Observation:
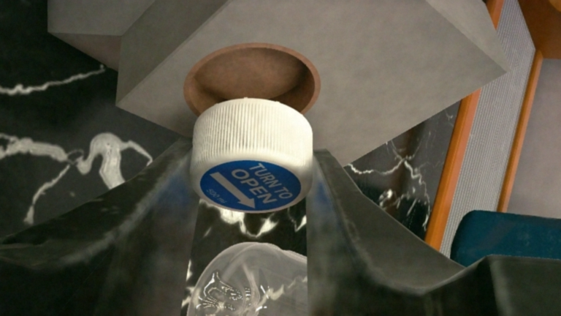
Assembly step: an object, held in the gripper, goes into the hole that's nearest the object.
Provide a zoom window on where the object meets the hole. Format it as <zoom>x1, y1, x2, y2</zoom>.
<zoom>90, 0, 350, 260</zoom>
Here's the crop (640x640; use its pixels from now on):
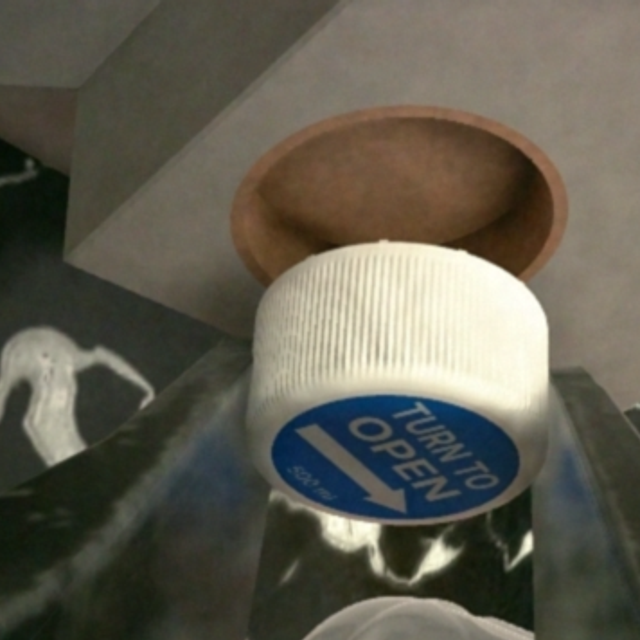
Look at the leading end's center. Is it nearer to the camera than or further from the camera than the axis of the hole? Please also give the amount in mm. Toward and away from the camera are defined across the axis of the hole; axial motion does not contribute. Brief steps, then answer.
Leading end at (402, 330), hole at (400, 225)
Gap along the axis ≈ 6.4 mm
Pushed straight in, it lands at (398, 282)
Its miss has a component of 56.2 px further from the camera
Scale that way ≈ 6.02 px/mm
Offset = 56.2 / 6.02 = 9.3 mm
=> further, 9.3 mm
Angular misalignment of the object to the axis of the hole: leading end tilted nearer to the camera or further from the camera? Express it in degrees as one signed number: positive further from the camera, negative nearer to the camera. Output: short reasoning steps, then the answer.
If it were straight, the object would be seen about 54° from end-on
It's seen about 55° from end-on
Its back end leans 55 - 54 = 1° further from the camera, so its leading end points nearer to the camera
=> -1
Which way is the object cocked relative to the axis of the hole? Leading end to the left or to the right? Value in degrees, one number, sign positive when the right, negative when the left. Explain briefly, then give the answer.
Leading end at (402, 330)
10 mm back along its center line: (398, 412)
If it were straight, that would be at (408, 411)
The difference has a component of 9.9 px to the left
At about 9.94 px/mm, that's 9.9 / 9.94 = 1.0 mm
Its back end leans asin(1.0 / 10) = 6° that way, so its leading end points to the right
=> 6
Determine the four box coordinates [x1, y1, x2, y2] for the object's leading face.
[256, 239, 547, 408]
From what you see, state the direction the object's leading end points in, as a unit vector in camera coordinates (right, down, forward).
[0.02, -0.84, 0.54]
